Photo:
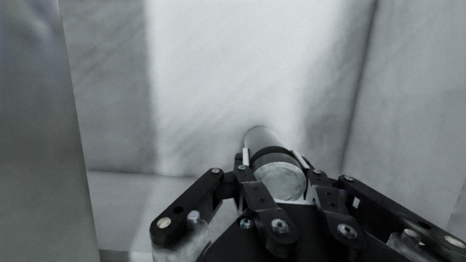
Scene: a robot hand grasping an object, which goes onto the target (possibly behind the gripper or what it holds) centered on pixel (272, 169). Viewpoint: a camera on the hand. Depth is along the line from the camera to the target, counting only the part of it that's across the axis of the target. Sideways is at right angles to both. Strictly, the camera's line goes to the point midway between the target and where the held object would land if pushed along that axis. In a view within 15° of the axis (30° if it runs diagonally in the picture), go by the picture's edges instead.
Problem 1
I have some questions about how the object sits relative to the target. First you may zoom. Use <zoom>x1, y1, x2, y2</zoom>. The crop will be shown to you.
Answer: <zoom>220, 140, 320, 240</zoom>
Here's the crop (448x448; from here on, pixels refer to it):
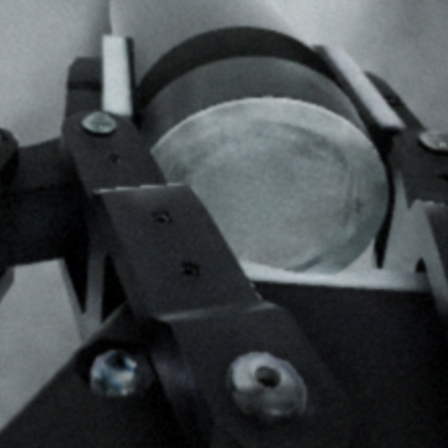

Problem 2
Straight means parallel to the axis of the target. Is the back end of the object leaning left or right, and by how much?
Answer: Left, 6°

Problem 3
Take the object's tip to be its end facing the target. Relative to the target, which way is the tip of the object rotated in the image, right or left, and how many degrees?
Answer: Right, 6 degrees

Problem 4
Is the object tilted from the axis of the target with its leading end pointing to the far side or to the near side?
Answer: near side

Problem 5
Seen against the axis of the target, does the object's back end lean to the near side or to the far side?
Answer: far side

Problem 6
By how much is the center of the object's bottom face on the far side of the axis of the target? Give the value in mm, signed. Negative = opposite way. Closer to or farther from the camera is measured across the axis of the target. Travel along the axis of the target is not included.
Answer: 2.3

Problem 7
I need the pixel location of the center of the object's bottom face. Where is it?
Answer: [245, 155]

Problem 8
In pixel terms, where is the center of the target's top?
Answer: [236, 131]

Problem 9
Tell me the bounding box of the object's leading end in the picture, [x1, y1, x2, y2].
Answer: [130, 56, 364, 243]

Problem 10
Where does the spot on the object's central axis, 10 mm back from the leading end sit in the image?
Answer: [254, 193]

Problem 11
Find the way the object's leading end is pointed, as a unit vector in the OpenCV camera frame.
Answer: [0.06, -0.40, 0.92]

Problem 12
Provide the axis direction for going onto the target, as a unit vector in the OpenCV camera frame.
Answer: [0.04, -0.22, 0.97]

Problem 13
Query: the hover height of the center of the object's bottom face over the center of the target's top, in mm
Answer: 4.8

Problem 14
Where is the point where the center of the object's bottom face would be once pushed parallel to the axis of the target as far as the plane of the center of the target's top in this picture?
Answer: [240, 143]
